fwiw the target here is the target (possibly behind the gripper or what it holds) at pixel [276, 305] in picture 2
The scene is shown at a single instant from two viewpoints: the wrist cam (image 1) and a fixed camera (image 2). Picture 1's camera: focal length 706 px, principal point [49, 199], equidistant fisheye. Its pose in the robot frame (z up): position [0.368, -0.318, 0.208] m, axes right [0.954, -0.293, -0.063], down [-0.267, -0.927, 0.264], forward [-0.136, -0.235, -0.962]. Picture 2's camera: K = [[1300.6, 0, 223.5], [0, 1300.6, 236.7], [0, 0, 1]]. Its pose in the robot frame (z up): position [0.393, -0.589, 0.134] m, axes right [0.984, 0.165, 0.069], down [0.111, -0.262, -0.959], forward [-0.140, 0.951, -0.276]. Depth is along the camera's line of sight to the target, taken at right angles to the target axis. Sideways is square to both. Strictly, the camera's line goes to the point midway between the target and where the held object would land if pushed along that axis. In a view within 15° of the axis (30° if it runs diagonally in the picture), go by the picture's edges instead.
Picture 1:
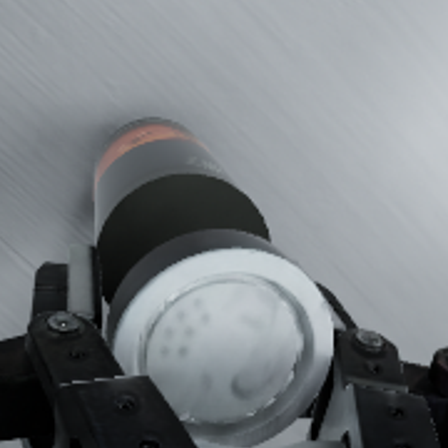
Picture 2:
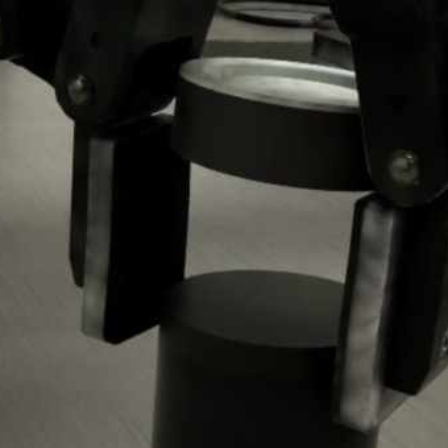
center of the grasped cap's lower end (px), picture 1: [211, 330]
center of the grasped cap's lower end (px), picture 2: [292, 158]
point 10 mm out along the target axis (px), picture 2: [281, 250]
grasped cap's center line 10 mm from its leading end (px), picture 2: [300, 98]
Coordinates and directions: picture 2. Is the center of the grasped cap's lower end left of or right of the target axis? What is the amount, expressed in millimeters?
right, 1 mm
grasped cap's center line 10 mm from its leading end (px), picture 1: [222, 353]
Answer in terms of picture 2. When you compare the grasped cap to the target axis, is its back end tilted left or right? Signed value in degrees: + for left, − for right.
-3
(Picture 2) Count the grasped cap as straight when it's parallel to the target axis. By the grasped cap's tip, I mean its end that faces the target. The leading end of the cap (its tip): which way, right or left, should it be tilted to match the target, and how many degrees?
Right, 3°
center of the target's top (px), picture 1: [184, 261]
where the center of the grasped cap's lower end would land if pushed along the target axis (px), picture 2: [278, 314]
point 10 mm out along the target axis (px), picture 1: [190, 277]
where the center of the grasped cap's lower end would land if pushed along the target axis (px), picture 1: [193, 277]
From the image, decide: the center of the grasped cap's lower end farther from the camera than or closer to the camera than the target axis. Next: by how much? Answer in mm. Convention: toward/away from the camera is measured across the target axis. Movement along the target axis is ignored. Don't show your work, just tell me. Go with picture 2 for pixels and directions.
closer, 5 mm
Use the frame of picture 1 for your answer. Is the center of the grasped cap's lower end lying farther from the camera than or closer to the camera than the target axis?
farther
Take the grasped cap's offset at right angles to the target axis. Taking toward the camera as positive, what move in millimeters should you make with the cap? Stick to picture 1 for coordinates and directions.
5 mm
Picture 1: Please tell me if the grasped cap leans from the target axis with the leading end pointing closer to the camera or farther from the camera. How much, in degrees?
0°
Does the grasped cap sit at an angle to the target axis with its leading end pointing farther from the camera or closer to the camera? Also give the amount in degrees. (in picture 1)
0°
